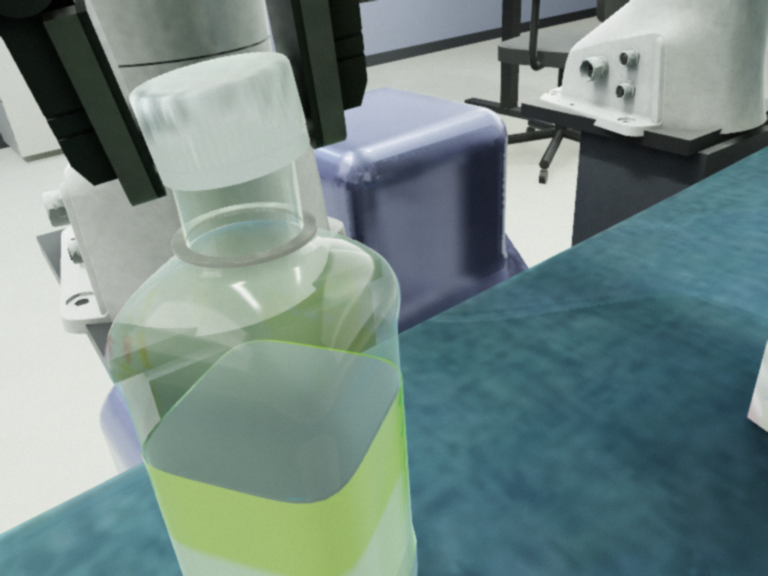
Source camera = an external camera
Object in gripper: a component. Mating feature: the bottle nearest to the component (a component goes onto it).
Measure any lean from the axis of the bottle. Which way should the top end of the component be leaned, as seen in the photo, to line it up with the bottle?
Right
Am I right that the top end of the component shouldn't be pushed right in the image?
No
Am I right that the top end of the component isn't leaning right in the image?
Yes
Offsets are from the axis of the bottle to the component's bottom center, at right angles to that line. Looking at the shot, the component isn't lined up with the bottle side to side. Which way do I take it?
Left
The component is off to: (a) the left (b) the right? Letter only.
b
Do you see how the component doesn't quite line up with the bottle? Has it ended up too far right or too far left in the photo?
It's ended up too far right.
